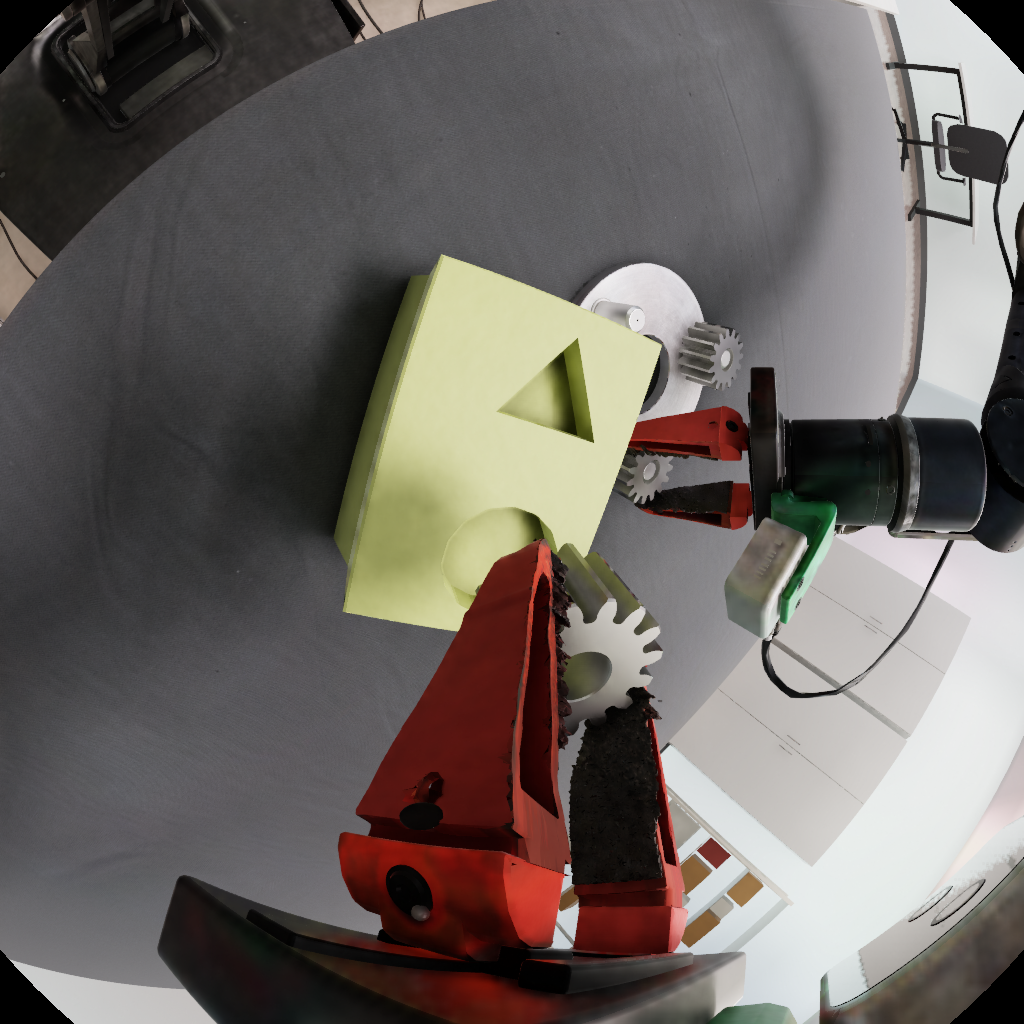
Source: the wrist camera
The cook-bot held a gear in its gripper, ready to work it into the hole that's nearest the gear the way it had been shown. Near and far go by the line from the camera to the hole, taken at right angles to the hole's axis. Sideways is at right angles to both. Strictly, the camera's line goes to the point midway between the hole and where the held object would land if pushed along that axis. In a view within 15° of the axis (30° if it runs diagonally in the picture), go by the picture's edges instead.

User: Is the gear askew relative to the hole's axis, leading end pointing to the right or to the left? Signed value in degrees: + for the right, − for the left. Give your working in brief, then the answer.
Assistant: Leading end at [545, 613]
20 mm back along its center line: [571, 663]
If it were straight, that would be at [574, 657]
The difference has a component of 5.0 px to the left
At about 4.37 px/mm, that's 5.0 / 4.37 = 1.1 mm
Its tail end leans asin(1.1 / 20) = 3° that way, so its leading end points to the right
=> +3

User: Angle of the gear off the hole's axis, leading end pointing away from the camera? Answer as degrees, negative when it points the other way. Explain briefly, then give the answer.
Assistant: Leading end at [545, 613]
20 mm back along its center line: [571, 663]
If it were straight, that would be at [574, 657]
The difference has a component of 4.1 px further from the camera
At about 3.09 px/mm, that's 4.1 / 3.09 = 1.3 mm
Its tail end leans asin(1.3 / 20) = 4° that way, so its leading end points nearer to the camera
=> -4

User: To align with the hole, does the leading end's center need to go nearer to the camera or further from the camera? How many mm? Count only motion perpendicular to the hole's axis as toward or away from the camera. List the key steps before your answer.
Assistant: Leading end at [545, 613], hole at [501, 564]
Gap along the axis ≈ 48.3 mm
Pushed straight in, it lands at [500, 543]
Its miss has a component of 17.5 px nearer to the camera
Scale that way ≈ 2.48 px/mm
Offset = 17.5 / 2.48 = 7.1 mm
=> Further, 7.1 mm
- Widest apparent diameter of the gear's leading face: 159 px
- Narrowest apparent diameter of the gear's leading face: 120 px
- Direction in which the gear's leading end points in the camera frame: [-0.25, -0.40, 0.88]
